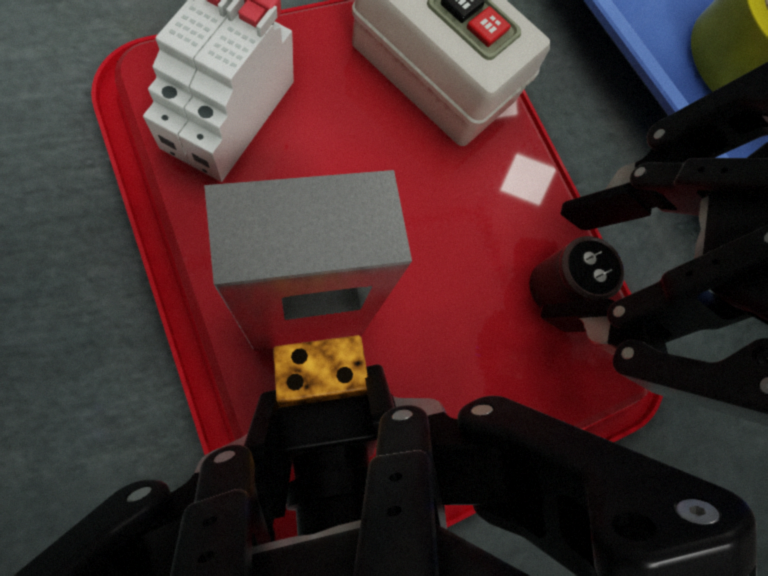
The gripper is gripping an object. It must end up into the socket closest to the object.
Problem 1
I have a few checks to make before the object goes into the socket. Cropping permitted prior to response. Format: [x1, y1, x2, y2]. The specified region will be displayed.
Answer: [160, 170, 530, 540]
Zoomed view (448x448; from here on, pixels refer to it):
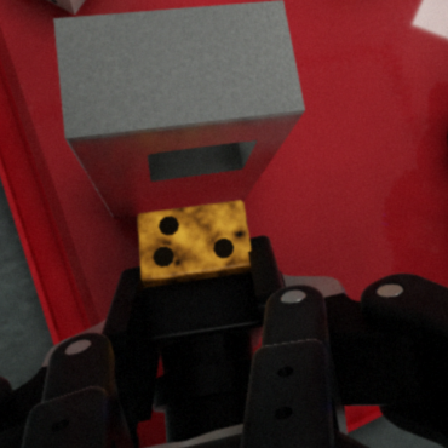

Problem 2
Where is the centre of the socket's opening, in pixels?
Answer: [200, 162]

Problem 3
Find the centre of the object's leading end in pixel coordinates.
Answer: [193, 227]

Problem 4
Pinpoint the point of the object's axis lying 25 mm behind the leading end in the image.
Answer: [203, 315]

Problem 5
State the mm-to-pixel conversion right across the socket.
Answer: 3.5

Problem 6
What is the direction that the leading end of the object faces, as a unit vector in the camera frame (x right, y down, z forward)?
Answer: [-0.17, -0.87, 0.47]

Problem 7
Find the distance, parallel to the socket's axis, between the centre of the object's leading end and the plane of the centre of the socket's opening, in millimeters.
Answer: 17.5 mm

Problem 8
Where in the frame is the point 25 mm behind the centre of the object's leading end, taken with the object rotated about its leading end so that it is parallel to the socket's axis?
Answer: [206, 317]

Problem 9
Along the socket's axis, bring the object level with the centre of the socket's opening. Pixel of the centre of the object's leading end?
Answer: [185, 168]

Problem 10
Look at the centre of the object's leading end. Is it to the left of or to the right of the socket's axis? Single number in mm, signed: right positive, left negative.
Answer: -4.5

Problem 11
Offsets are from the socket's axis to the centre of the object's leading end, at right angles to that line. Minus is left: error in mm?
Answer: -4.5 mm

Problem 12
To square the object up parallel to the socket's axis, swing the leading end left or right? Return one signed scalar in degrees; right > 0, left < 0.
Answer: -1

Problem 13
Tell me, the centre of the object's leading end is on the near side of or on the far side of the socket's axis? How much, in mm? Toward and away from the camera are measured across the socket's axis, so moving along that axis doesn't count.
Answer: 5.0 mm to the far side

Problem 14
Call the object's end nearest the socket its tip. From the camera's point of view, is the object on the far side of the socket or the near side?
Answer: The far side

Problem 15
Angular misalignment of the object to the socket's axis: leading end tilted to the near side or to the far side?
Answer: Far side

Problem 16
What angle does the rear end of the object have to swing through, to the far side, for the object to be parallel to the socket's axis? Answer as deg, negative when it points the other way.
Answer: 14

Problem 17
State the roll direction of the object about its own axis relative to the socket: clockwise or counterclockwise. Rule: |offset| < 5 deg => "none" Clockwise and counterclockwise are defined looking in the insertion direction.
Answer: none

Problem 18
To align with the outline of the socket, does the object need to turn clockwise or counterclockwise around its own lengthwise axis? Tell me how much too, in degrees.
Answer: 3 deg clockwise
